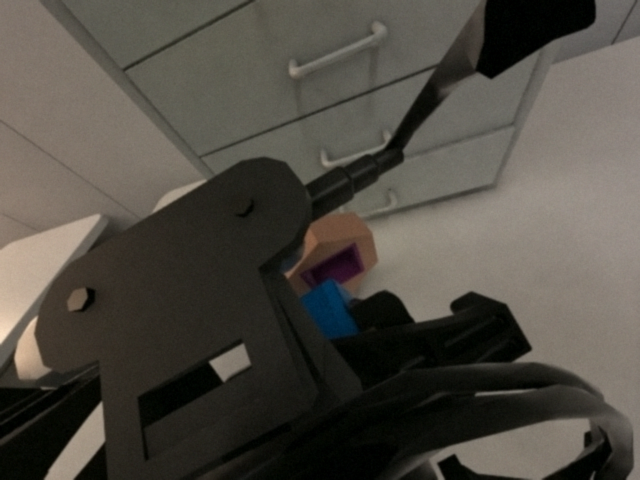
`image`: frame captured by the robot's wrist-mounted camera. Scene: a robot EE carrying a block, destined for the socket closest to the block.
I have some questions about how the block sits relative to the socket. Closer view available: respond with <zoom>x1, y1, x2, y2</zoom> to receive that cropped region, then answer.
<zoom>210, 190, 400, 380</zoom>
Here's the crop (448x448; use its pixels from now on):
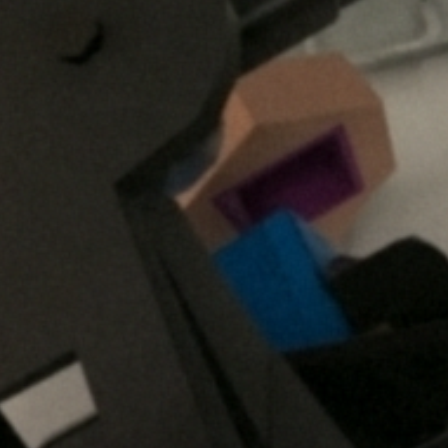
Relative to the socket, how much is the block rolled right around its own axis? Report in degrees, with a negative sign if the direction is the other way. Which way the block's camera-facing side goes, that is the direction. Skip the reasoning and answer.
-8.0
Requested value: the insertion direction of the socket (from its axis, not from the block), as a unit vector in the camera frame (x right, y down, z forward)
[-0.39, -0.67, 0.64]
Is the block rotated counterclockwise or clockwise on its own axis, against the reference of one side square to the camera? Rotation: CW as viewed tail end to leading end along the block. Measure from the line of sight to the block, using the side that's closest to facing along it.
counterclockwise
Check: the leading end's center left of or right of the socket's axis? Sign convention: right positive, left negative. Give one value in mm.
-25
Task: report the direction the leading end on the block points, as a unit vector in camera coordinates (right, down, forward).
[-0.40, -0.72, 0.57]
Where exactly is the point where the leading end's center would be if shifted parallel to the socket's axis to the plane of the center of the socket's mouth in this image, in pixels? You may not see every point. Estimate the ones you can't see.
(236, 216)
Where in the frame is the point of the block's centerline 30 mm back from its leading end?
(289, 335)
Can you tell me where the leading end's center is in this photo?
(254, 257)
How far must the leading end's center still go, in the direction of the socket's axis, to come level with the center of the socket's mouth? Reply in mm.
19 mm
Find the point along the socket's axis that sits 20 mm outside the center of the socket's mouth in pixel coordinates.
(318, 234)
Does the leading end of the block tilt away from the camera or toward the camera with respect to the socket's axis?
toward
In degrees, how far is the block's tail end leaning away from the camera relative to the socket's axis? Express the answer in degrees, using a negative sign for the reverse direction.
+4.9
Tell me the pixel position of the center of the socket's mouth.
(295, 194)
